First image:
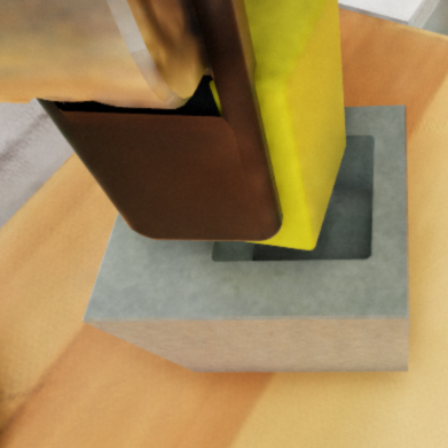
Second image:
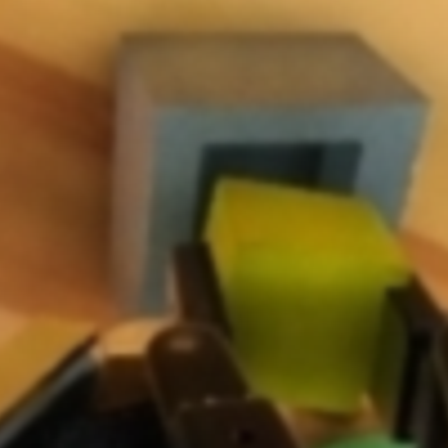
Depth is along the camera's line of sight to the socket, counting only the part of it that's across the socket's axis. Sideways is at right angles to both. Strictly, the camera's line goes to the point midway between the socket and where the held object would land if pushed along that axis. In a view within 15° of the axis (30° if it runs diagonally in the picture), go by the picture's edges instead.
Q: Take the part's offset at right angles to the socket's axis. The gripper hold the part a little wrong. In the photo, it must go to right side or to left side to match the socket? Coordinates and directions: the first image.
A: Right side
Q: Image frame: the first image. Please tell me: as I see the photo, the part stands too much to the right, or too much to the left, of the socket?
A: Too much to the left
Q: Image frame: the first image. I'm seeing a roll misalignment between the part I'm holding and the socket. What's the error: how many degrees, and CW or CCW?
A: 8° CW
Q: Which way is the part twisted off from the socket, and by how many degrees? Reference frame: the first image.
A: Clockwise, 8°
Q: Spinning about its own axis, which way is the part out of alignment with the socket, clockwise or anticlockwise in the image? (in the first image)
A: It's out clockwise.
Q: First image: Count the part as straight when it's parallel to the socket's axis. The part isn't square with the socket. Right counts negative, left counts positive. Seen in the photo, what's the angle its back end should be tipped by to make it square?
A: 8°
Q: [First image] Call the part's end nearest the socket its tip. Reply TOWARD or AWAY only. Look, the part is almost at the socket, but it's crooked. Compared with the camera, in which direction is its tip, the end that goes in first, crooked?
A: TOWARD
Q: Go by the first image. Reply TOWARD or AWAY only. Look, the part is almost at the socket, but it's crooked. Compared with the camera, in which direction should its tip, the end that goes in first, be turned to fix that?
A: AWAY
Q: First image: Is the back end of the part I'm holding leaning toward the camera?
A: No.
